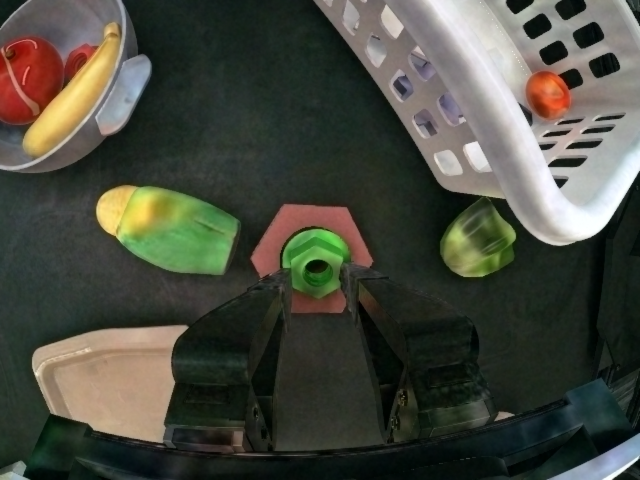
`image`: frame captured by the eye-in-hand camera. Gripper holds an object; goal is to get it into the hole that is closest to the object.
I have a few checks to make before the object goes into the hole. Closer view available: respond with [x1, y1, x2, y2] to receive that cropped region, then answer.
[230, 180, 380, 330]
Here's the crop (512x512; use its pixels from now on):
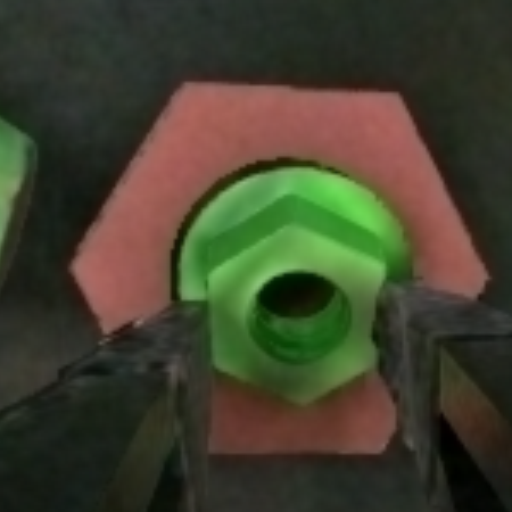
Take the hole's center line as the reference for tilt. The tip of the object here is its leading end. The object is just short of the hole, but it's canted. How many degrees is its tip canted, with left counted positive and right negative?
-7°
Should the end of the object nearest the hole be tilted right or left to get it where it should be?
left
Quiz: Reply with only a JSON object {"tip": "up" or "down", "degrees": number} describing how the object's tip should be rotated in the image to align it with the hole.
{"tip": "down", "degrees": 16}
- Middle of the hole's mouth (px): (286, 274)
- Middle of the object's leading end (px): (295, 278)
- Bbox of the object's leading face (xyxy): [178, 166, 411, 381]
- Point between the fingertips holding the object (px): (286, 306)
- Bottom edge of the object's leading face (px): (294, 381)
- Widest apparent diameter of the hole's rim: 232 px
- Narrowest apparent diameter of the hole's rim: 226 px
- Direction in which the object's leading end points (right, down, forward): [-0.04, -0.33, 0.94]
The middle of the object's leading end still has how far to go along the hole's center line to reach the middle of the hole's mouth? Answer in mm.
Can't tell exactly from nearly end-on: probably 0 to 18 mm. A side view would settle it.
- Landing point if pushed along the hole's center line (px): (289, 273)
